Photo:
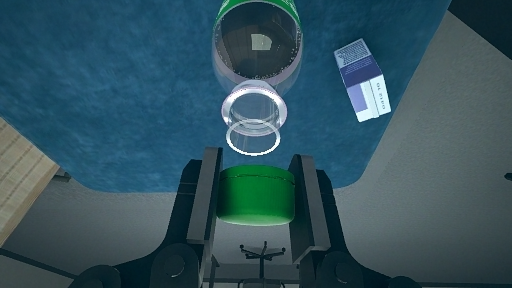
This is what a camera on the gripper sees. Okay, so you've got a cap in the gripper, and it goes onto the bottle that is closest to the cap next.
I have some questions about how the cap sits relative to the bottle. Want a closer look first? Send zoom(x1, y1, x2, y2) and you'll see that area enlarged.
zoom(200, 70, 360, 230)
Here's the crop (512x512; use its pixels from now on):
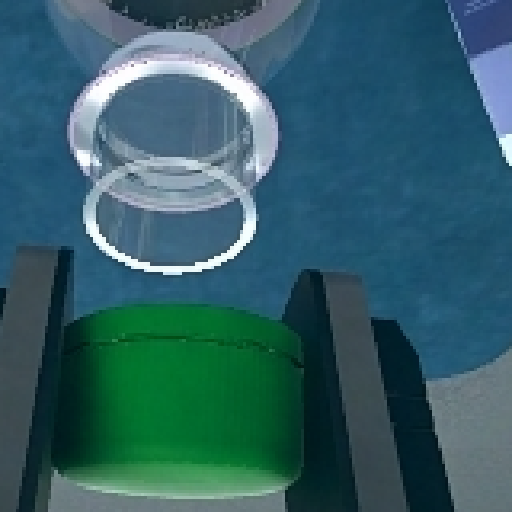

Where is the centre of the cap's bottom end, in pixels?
x=180, y=344

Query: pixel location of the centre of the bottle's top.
x=169, y=220

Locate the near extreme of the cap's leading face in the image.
x=183, y=302

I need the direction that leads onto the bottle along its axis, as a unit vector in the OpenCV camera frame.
[0.03, -0.76, 0.65]

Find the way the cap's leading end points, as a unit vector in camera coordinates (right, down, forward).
[0.03, -0.90, 0.43]

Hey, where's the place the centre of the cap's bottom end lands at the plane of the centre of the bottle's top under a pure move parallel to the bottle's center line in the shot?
x=184, y=227

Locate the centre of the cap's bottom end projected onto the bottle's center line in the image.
x=164, y=337

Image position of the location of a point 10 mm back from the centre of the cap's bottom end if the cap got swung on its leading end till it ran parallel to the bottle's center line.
x=178, y=416

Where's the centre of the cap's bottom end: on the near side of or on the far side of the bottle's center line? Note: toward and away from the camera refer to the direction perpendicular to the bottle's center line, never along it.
Far side

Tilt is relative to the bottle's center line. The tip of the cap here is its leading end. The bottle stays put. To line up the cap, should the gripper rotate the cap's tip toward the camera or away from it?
Rotate the tip 15° away from the camera.

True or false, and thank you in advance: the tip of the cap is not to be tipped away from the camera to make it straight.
False

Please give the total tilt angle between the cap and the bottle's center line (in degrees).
15
